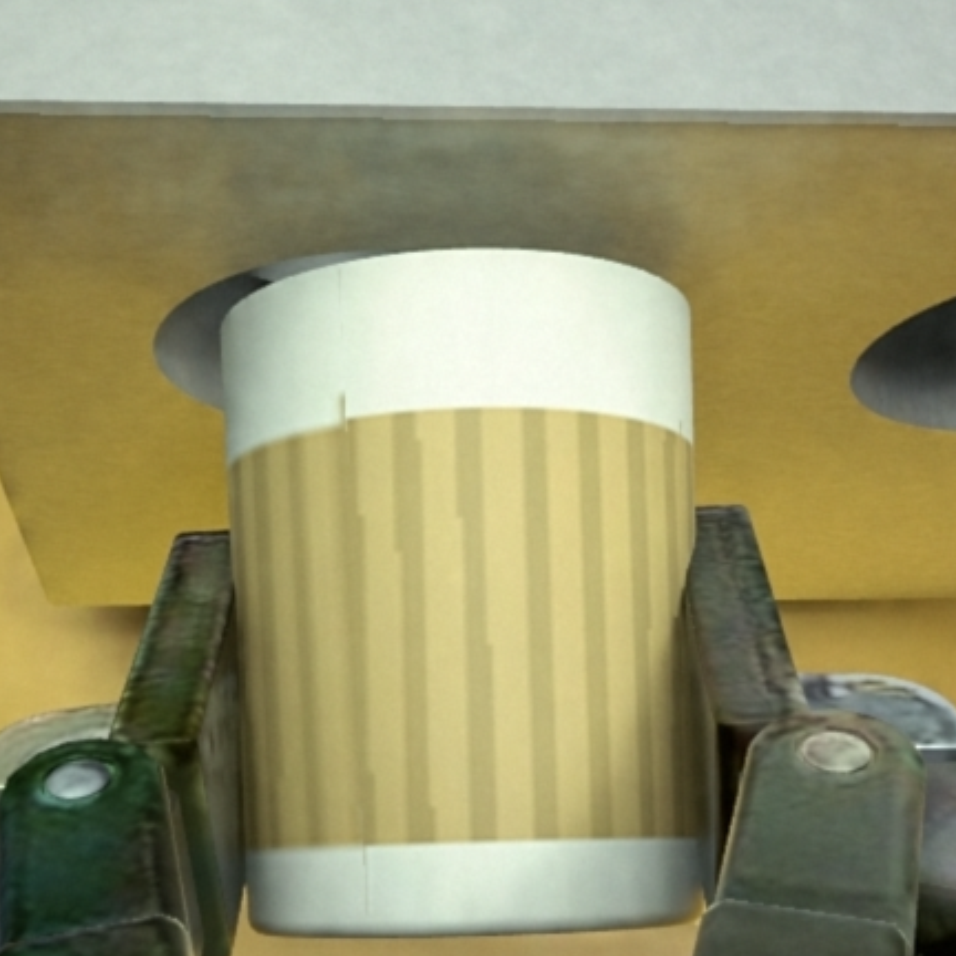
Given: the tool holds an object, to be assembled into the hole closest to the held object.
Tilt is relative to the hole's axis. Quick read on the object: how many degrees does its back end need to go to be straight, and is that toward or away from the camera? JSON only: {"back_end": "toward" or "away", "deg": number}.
{"back_end": "toward", "deg": 7}

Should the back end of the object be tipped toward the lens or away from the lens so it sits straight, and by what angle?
Toward the lens, 7°

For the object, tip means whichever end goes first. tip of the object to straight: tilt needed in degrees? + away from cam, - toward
+7°

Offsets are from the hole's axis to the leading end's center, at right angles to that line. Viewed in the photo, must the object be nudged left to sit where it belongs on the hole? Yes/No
Yes

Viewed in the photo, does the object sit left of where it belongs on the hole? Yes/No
No

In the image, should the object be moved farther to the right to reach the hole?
No

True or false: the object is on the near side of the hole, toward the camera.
True
